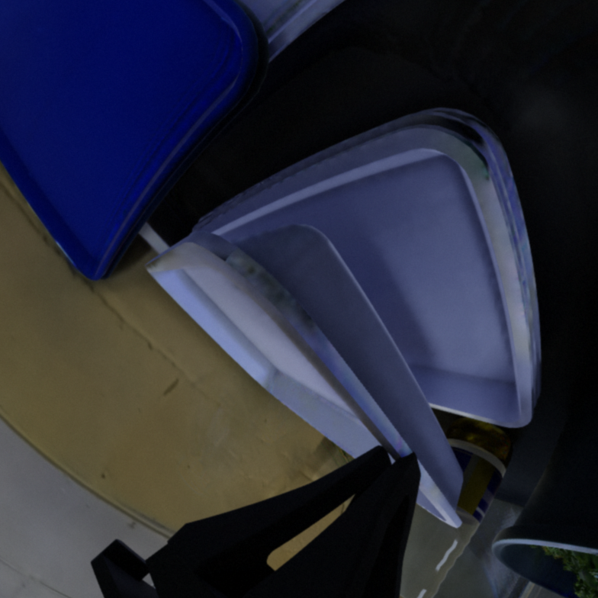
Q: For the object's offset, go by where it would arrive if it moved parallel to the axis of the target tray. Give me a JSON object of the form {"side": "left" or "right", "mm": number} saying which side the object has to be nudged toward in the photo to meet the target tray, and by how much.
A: {"side": "right", "mm": 15}
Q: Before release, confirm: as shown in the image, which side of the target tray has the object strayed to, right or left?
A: Left
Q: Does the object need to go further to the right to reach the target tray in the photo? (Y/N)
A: Y
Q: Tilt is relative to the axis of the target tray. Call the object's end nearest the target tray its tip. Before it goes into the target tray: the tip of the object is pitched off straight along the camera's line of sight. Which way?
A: Toward the lens
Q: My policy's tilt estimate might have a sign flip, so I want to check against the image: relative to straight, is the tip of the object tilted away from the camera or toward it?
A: The tip is tilted toward the camera.
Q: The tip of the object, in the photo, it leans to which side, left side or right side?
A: right
